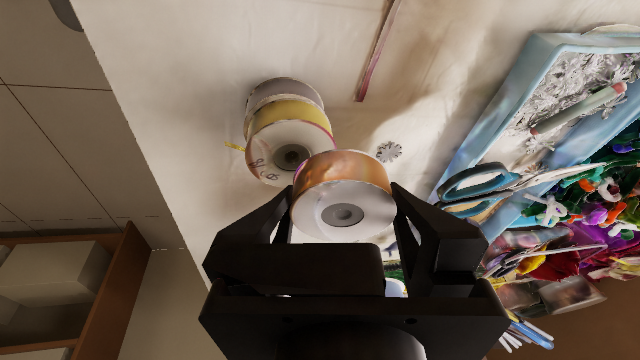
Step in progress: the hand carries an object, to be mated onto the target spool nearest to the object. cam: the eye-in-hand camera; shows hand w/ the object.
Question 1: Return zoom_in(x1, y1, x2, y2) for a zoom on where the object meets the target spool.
zoom_in(230, 30, 480, 280)
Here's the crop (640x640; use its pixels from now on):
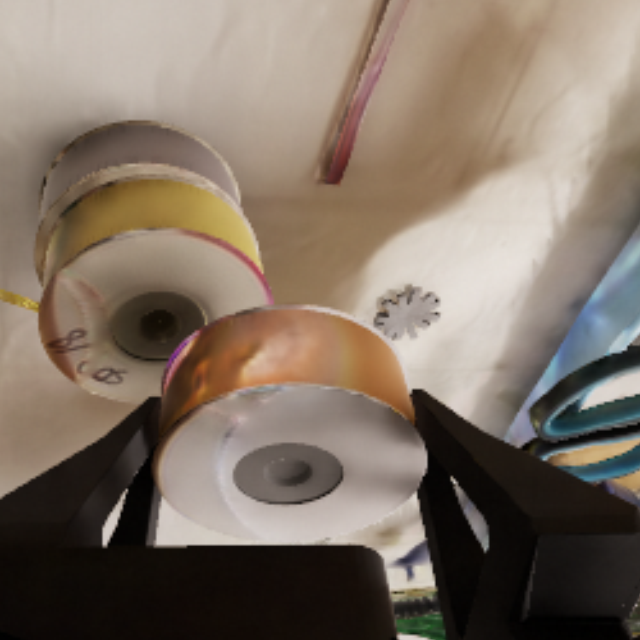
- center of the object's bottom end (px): (283,396)
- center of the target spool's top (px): (159,328)
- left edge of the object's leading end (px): (163,404)
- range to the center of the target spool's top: 19.4 cm
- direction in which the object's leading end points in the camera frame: [0.01, -0.74, 0.67]
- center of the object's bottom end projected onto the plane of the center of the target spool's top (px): (266,334)
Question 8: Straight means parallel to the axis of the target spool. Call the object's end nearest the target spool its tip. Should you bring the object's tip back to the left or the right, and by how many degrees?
The left, 9°
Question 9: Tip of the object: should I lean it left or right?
Left.
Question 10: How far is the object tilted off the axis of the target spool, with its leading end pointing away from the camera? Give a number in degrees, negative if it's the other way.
1
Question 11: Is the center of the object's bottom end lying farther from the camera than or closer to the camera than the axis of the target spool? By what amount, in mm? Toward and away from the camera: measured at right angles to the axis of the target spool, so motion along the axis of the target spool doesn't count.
10.6 mm farther
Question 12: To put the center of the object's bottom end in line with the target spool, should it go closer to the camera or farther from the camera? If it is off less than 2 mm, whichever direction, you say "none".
closer
